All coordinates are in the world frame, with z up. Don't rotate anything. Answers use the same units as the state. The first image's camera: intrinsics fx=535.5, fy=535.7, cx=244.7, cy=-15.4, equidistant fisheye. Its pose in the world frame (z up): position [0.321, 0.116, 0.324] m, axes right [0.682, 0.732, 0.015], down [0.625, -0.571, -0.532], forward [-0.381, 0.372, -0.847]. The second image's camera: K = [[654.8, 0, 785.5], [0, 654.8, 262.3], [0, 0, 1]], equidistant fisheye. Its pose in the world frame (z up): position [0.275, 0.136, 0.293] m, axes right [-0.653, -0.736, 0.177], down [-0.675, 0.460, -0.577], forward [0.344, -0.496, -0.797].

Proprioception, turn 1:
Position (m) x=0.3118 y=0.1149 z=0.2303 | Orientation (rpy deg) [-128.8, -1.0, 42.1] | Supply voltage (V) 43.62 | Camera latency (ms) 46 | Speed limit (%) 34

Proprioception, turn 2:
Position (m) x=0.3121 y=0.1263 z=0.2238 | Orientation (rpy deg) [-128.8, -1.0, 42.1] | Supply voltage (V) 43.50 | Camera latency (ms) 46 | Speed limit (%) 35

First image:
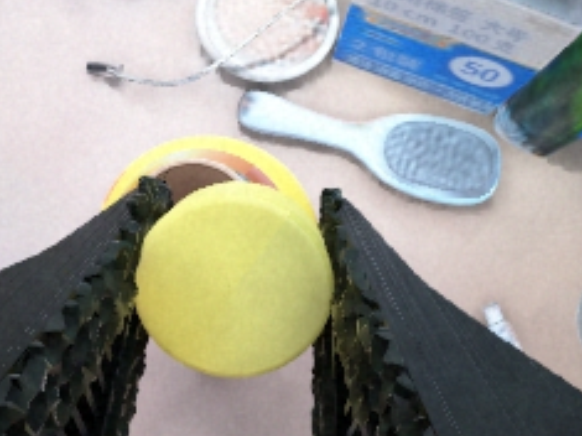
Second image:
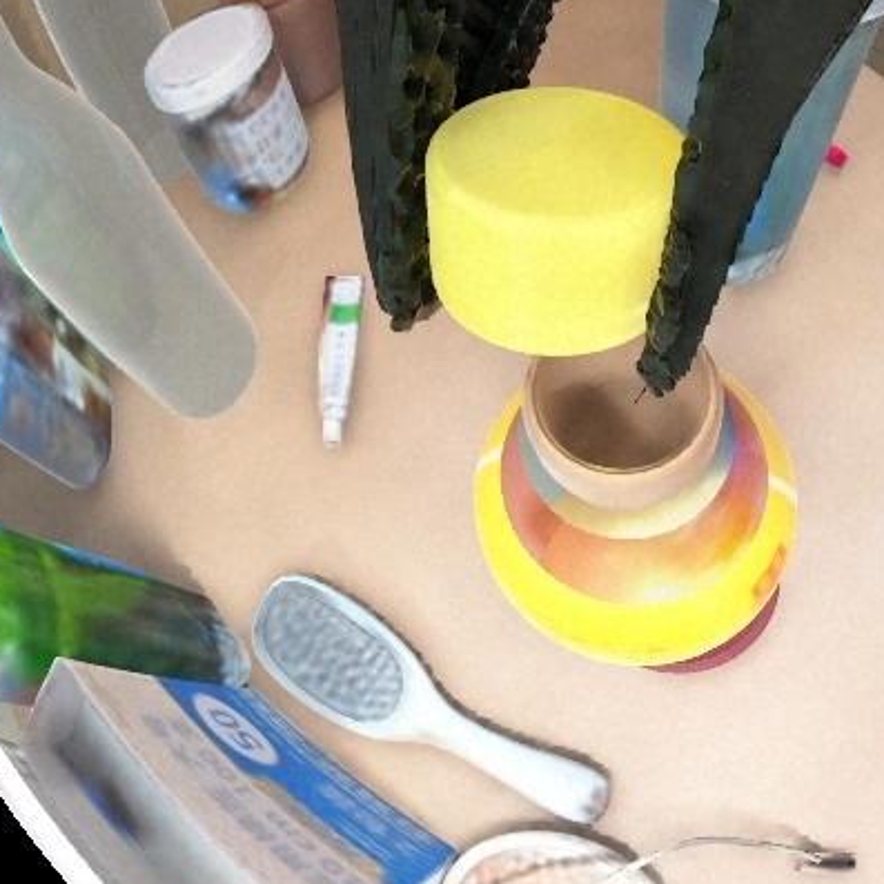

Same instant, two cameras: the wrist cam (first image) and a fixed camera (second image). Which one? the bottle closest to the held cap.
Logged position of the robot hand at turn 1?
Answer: x=0.3118 y=0.1149 z=0.2303
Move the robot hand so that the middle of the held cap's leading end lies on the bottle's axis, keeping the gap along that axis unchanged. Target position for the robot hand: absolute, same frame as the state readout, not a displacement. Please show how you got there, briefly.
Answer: Now at x=0.3121 y=0.1263 z=0.2238
Move by x=-0.0134 y=-0.0001 z=0.0000
x: 0.3121 - 0.0134 = 0.2987
y: 0.1263 - 0.0001 = 0.1262
z: 0.2238 + 0.0000 = 0.2238
=> x=0.2987 y=0.1262 z=0.2238
